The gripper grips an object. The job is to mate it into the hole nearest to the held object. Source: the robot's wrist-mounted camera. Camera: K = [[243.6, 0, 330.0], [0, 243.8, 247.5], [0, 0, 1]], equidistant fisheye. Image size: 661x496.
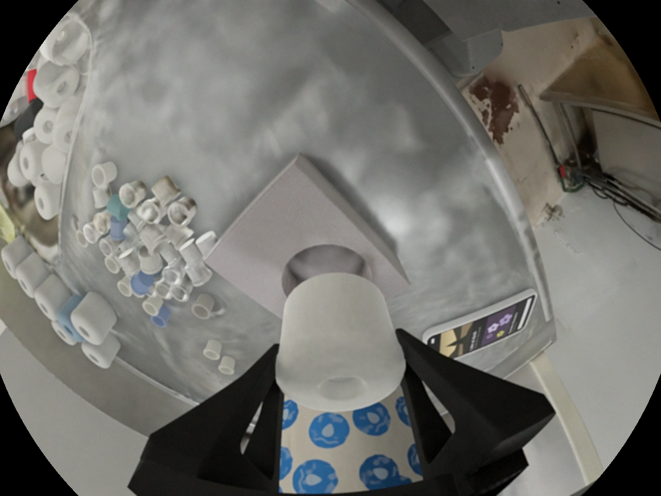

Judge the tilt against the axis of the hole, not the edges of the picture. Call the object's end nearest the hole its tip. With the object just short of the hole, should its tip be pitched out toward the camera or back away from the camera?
Out toward the camera
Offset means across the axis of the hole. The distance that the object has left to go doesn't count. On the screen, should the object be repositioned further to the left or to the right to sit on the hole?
It should be repositioned further to the left.
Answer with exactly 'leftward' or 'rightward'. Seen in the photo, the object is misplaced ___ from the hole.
rightward
